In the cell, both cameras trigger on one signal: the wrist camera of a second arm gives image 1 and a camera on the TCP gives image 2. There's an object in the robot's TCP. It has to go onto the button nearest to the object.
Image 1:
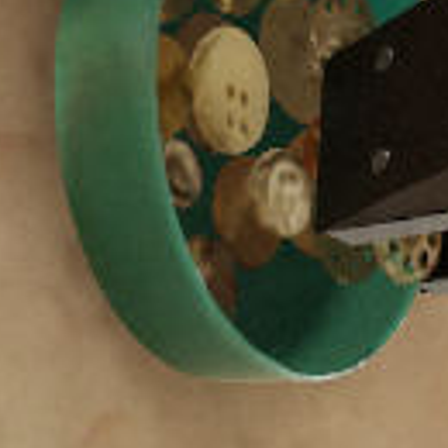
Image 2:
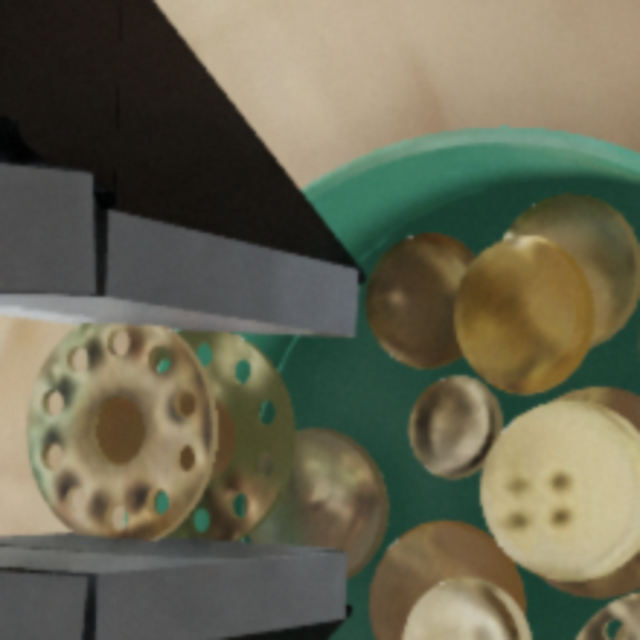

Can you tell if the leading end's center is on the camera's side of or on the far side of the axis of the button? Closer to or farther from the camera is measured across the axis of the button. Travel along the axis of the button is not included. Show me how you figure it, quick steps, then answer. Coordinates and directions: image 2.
Image 2: leading end at (206, 438), button at (309, 507)
Image 1: leading end at (348, 215), button at (208, 291)
Let g be the gap along the axis, d the offset away from image 2's camera, and s the offset downward in image 2
s ≈ -7.1 mm
In image 2 it looks 9.1 mm out along the axis: 0.53 g + 0.84 d + 0.03 s = 9.1
In image 1 it looks 21.7 mm out along the axis: 0.81 g - 0.16 d + 0.56 s = 21.7
Solving: g = 30.1 mm, d = -7.9 mm
=> camera's side
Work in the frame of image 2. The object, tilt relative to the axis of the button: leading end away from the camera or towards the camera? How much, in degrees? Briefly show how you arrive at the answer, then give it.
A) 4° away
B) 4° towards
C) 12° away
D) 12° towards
Leading end at (206, 438)
10 mm back along its center line: (128, 435)
If it were straight, that would be at (135, 435)
The difference has a component of 7.3 px away from the camera
At about 9.83 px/mm, that's 7.3 / 9.83 = 0.7 mm
Its tail end leans asin(0.7 / 10) = 4° that way, so its leading end points towards the camera
=> B
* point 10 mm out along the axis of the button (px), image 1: (259, 287)
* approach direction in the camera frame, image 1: [-0.81, 0.01, 0.58]
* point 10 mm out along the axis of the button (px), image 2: (256, 509)
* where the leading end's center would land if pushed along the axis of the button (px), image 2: (374, 445)
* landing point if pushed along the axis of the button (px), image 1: (186, 231)
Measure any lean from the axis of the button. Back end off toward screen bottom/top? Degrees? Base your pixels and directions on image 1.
Toward screen bottom, 4°
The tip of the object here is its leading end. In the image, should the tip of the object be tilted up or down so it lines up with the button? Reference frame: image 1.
down
